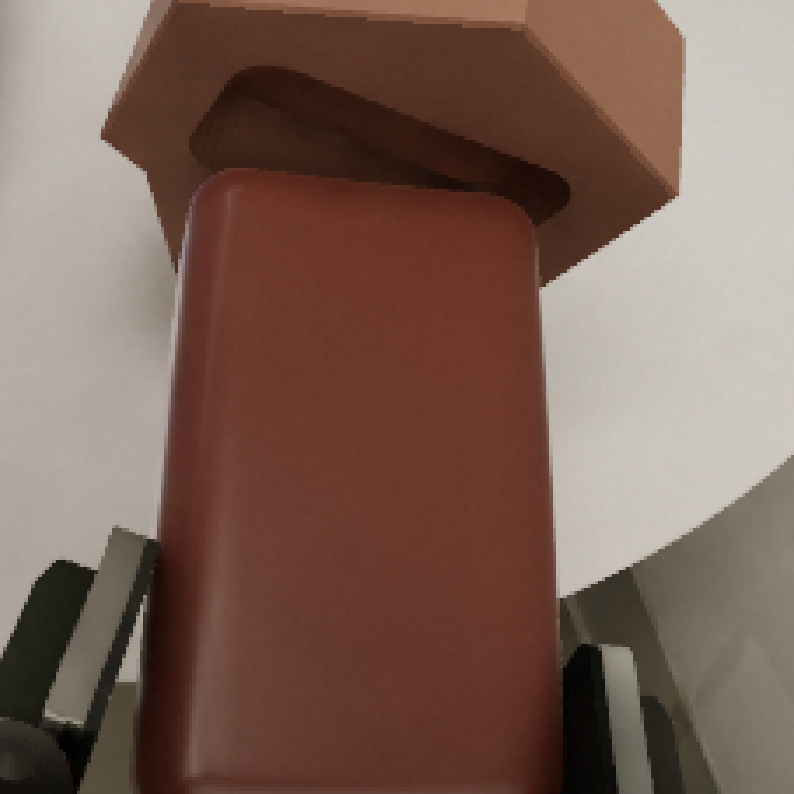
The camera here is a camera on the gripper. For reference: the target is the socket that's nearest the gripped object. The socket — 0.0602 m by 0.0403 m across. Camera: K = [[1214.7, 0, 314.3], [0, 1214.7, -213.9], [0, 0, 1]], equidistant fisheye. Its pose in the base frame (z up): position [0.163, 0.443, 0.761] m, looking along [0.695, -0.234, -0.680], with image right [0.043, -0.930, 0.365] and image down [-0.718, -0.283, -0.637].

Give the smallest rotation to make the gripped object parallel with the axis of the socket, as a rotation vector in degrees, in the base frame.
[-1, -4, -9]
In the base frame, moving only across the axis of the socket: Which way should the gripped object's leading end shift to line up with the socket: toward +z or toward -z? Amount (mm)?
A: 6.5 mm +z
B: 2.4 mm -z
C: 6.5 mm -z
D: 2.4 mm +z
D
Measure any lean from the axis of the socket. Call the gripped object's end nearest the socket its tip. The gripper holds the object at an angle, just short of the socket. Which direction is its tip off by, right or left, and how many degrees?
Left, 10.3 degrees
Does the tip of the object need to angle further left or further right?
Further right
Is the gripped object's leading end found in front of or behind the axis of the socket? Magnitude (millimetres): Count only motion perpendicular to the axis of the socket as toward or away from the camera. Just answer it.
1.9 mm behind
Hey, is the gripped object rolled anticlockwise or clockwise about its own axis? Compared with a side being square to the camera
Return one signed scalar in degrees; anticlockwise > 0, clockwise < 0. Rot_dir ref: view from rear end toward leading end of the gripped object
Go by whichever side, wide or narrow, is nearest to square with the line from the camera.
-10.7
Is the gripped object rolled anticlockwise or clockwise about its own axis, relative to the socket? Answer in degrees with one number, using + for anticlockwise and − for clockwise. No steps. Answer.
+12.0
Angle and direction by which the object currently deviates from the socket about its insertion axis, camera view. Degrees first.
12.0° counterclockwise
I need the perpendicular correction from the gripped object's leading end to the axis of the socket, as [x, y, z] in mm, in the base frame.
[-0.2, -1.2, 2.4]
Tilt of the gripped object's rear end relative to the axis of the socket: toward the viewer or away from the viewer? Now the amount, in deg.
1.2° toward
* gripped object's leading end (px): (354, 216)
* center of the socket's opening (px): (375, 174)
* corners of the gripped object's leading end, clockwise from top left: (218, 156), (519, 189), (471, 264), (201, 236)
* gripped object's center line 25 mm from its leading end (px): (351, 354)
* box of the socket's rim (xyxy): [176, 51, 592, 270]
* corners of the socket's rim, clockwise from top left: (249, 51), (592, 186), (476, 270), (176, 157)
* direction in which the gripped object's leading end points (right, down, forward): [0.04, -0.66, 0.75]
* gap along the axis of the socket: 7.6 mm
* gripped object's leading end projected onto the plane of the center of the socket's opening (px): (363, 177)
